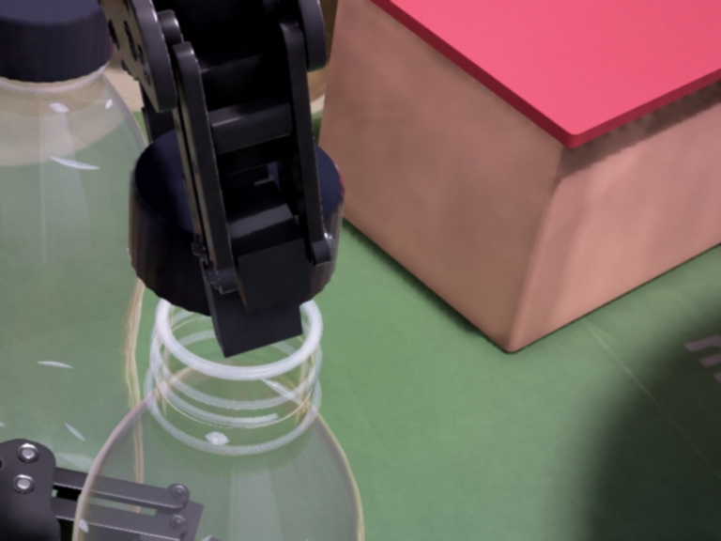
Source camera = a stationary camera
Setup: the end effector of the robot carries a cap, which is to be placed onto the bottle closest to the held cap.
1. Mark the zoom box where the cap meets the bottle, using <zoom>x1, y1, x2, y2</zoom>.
<zoom>100, 150, 410, 460</zoom>
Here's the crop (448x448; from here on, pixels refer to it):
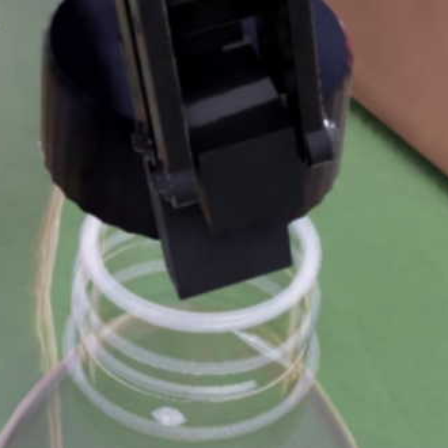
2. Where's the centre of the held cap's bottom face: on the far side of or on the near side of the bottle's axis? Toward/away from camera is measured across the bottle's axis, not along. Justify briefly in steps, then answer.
Leading end at (192, 144), bottle at (201, 239)
Gap along the axis ≈ 15.7 mm
Pushed straight on, it lands at (185, 232)
Its miss has a component of 5.5 px to the far side
Scale that way ≈ 4.75 px/mm
Offset = 5.5 / 4.75 = 1.2 mm
=> far side
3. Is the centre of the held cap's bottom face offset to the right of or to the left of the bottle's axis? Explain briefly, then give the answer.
Leading end at (192, 144), bottle at (201, 239)
Gap along the axis ≈ 15.7 mm
Pushed straight on, it lands at (185, 232)
Its miss has a component of 16.2 px left
Scale that way ≈ 7.24 px/mm
Offset = 16.2 / 7.24 = 2.2 mm
=> left
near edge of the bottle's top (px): (194, 323)
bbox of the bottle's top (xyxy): [80, 163, 322, 323]
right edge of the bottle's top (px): (322, 249)
